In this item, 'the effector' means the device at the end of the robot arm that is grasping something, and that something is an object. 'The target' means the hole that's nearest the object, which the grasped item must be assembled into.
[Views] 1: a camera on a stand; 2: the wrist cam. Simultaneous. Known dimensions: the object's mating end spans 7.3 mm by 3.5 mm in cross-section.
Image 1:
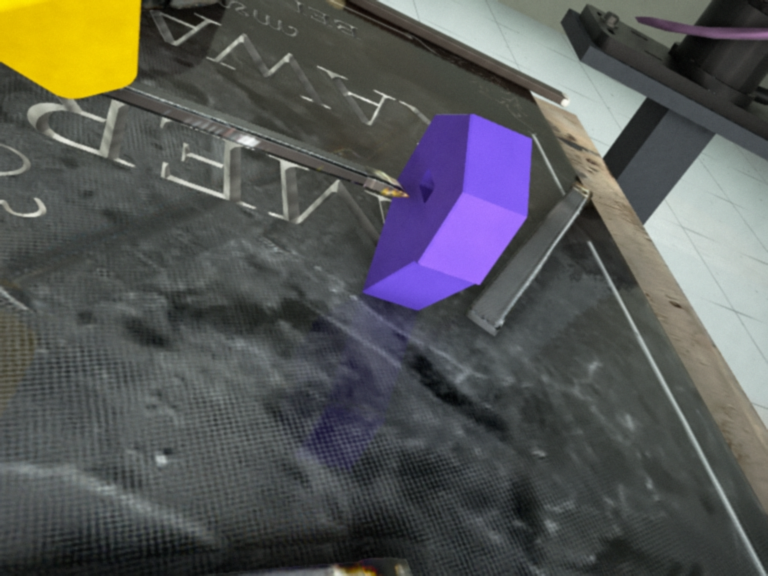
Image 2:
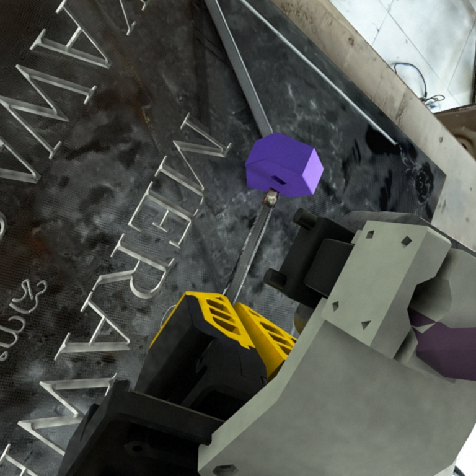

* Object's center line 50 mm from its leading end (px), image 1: (198, 116)
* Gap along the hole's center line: 5 mm
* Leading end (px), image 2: (275, 189)
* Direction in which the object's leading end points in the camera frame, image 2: [0.39, -0.90, 0.21]
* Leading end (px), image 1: (405, 191)
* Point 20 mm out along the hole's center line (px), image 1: (350, 156)
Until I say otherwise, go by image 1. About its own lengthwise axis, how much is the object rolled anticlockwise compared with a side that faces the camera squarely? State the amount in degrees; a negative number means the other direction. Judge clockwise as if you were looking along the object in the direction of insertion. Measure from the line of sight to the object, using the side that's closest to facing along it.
-17
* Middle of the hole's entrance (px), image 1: (426, 185)
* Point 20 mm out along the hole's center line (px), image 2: (264, 212)
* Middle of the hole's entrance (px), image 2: (278, 180)
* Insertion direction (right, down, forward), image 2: [0.40, -0.89, 0.22]
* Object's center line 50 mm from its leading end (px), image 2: (240, 272)
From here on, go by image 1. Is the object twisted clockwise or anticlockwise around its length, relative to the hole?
Anticlockwise
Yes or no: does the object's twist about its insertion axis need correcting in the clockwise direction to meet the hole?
Yes
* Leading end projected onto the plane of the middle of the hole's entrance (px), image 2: (278, 182)
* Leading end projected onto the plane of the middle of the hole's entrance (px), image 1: (422, 198)
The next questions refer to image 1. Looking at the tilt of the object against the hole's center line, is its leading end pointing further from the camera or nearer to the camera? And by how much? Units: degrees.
Further, 1 degree
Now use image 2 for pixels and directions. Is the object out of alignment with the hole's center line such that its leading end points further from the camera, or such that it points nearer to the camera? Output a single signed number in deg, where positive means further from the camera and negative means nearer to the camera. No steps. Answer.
-1
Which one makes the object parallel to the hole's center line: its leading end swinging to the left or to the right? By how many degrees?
Right, 1 degree
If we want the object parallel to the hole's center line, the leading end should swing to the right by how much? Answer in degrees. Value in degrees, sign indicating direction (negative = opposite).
1
